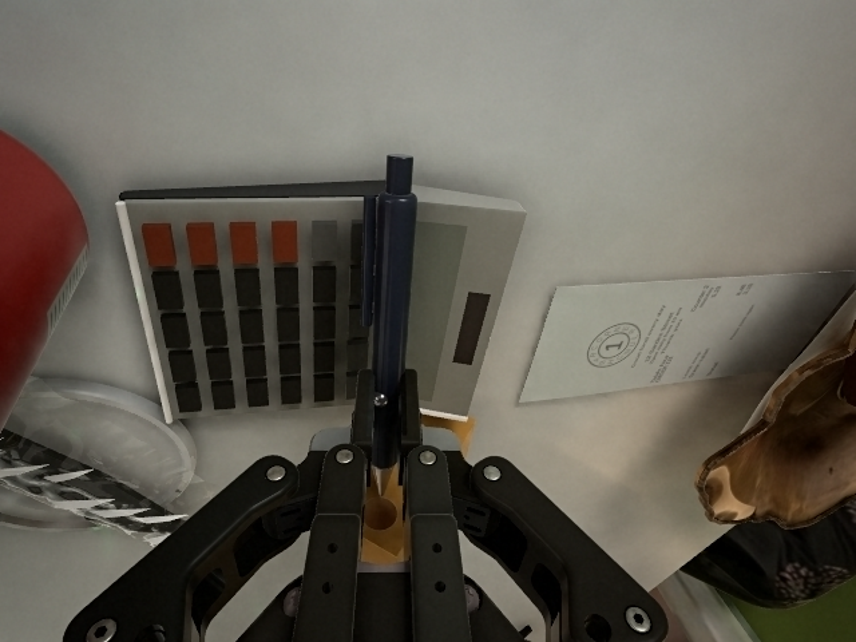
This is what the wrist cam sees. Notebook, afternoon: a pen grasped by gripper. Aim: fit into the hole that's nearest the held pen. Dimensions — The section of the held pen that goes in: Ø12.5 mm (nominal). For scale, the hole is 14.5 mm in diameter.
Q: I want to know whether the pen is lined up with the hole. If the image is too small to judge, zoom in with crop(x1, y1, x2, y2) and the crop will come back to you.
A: crop(290, 390, 440, 540)
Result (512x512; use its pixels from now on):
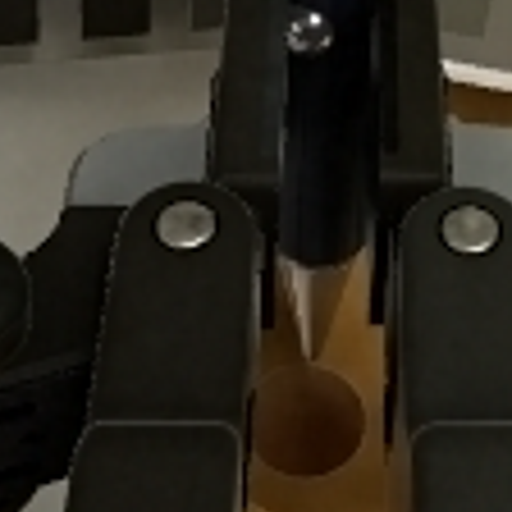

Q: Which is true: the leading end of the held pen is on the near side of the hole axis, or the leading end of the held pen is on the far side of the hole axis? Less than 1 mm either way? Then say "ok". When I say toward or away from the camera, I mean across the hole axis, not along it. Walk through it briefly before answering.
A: Leading end at (311, 356), hole at (305, 420)
Gap along the axis ≈ 1.0 mm
Pushed straight in, it lands at (311, 361)
Its miss has a component of 59.5 px to the far side
Scale that way ≈ 7.49 px/mm
Offset = 59.5 / 7.49 = 7.9 mm
So: Far side

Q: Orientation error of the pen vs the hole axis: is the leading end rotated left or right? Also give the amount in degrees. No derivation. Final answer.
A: 2 deg right

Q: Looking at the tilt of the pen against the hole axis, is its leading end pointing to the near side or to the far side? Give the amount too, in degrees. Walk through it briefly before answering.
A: If it were straight, the pen would be seen about 32° from end-on
It's seen about 44° from end-on
Its rear end leans 44 - 32 = 12° to the far side, so its leading end points to the near side
So: 12 deg to the near side

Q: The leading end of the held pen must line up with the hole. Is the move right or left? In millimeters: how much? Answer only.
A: 0.0 mm
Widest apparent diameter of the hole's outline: 120 px
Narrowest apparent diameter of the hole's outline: 110 px
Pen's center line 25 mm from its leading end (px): (320, 200)
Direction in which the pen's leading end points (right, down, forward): [-0.08, 0.89, 0.44]
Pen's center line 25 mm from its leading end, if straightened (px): (323, 233)
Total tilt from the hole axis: 11 deg
